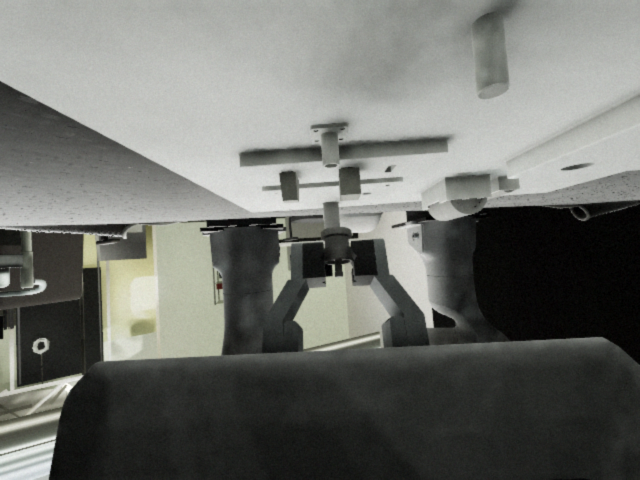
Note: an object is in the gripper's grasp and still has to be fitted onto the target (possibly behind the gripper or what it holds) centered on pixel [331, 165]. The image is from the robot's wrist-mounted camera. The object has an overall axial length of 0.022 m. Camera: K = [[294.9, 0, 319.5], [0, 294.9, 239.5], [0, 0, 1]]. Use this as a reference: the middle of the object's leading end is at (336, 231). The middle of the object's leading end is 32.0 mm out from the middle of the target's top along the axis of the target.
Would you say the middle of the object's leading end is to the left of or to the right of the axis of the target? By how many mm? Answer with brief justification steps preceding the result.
Leading end at (336, 231), target at (331, 165)
Gap along the axis ≈ 32.0 mm
Pushed straight on, it lands at (331, 165)
Its miss has a component of 0.4 px to the right
Scale that way ≈ 2.07 px/mm
Offset = 0.4 / 2.07 = 0.2 mm
Answer: Right, 0.2 mm

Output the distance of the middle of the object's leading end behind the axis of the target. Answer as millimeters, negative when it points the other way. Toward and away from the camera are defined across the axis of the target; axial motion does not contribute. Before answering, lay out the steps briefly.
Leading end at (336, 231), target at (331, 165)
Gap along the axis ≈ 32.0 mm
Pushed straight on, it lands at (331, 165)
Its miss has a component of 0.1 px toward the viewer
Scale that way ≈ 0.6 px/mm
Offset = 0.1 / 0.6 = 0.2 mm
Answer: -0.2

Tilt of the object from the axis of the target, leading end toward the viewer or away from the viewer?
Away
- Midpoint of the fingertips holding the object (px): (336, 243)
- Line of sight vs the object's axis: 72°
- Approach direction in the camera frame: [-0.06, -1.00, 0.04]
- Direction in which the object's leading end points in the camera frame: [-0.05, -0.96, 0.29]
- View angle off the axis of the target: 74°
